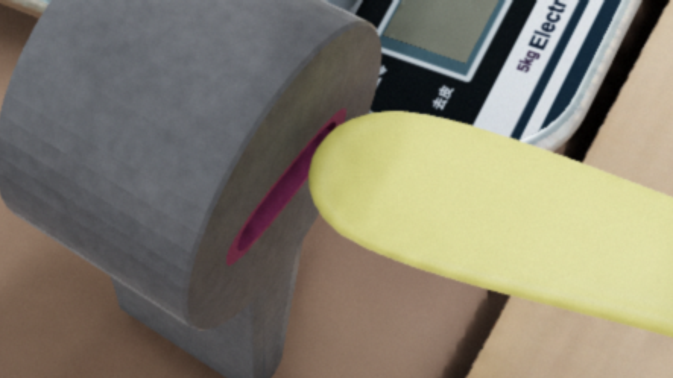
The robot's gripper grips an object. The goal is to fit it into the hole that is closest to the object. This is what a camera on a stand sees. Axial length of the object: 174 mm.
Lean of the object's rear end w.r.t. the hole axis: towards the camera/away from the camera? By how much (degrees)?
3° away
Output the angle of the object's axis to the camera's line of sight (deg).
77
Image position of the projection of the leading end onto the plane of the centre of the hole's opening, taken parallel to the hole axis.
[296, 143]
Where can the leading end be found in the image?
[315, 153]
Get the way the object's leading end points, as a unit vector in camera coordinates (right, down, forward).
[-0.87, -0.36, 0.34]
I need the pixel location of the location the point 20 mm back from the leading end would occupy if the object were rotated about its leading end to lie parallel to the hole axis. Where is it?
[441, 221]
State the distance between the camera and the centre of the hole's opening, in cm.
16.4 cm
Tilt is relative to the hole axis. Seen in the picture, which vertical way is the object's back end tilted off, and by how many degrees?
Up, 10°
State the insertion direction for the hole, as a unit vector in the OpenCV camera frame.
[-0.78, -0.52, 0.36]
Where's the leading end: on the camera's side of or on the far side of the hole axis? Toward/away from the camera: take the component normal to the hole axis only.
camera's side
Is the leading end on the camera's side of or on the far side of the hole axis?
camera's side
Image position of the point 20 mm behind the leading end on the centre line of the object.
[454, 198]
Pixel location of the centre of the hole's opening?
[287, 185]
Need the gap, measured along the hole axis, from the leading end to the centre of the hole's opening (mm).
3.1
